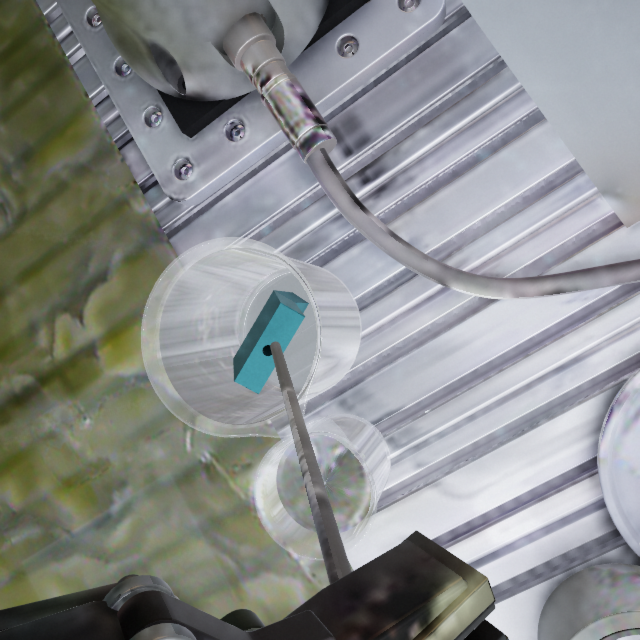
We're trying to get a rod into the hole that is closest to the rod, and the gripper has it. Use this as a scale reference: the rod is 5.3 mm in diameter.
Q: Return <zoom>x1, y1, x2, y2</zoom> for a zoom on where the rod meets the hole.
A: <zoom>220, 280, 320, 380</zoom>
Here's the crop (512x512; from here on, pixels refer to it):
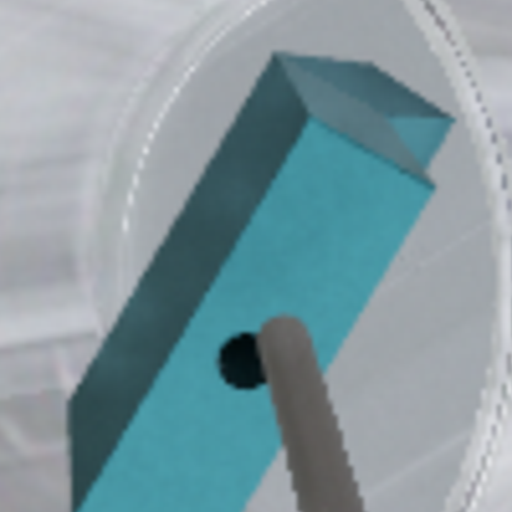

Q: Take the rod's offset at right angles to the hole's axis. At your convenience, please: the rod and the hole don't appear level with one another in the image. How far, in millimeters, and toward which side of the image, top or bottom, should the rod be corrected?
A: Toward the bottom, 5.8 mm

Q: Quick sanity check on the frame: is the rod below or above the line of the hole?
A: Above

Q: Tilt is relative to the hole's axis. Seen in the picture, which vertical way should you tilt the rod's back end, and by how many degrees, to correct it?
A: Up, 3°

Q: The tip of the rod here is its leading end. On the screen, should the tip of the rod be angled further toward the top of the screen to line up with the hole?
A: No

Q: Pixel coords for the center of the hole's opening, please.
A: (246, 361)

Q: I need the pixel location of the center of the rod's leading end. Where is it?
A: (281, 333)

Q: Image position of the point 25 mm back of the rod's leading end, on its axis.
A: (303, 411)

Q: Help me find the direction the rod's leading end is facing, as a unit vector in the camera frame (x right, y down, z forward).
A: [-0.16, -0.24, 0.96]

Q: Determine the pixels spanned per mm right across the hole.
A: 9.5

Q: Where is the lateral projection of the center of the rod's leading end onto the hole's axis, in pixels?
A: (254, 390)

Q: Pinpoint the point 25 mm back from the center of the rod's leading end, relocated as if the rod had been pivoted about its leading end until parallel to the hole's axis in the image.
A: (303, 396)

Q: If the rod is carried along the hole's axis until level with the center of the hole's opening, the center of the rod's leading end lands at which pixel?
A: (272, 306)
